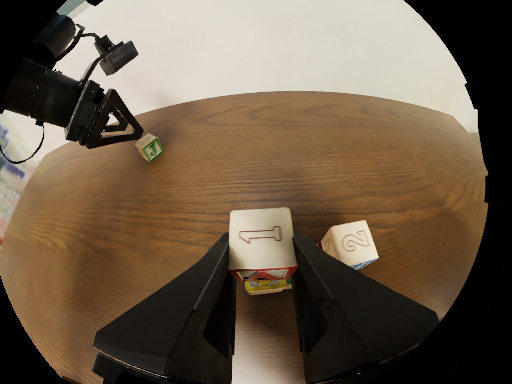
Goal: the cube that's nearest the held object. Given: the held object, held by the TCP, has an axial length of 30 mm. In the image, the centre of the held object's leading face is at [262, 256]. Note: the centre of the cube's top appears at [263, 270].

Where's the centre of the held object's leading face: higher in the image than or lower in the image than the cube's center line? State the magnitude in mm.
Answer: higher, 2 mm
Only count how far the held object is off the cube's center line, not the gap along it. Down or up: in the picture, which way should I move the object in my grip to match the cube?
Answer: down
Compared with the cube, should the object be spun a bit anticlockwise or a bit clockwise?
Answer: anticlockwise
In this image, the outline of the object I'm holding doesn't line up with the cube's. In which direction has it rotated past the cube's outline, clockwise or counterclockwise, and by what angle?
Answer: Clockwise, 4°.
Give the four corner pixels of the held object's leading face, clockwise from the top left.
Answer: [238, 234], [284, 232], [289, 279], [237, 281]
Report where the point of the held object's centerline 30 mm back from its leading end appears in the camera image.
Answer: [261, 236]
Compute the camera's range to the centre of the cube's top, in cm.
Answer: 14.3 cm
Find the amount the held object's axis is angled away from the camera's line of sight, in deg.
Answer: 17°
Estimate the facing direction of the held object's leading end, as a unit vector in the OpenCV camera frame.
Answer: [0.05, 0.61, 0.79]
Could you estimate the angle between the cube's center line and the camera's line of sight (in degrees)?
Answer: 12°
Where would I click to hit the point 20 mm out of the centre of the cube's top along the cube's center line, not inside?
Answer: [263, 264]
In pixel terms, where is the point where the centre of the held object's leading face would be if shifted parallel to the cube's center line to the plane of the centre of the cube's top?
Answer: [263, 268]
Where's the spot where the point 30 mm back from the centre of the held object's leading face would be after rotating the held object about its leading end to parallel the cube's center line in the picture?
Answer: [261, 237]
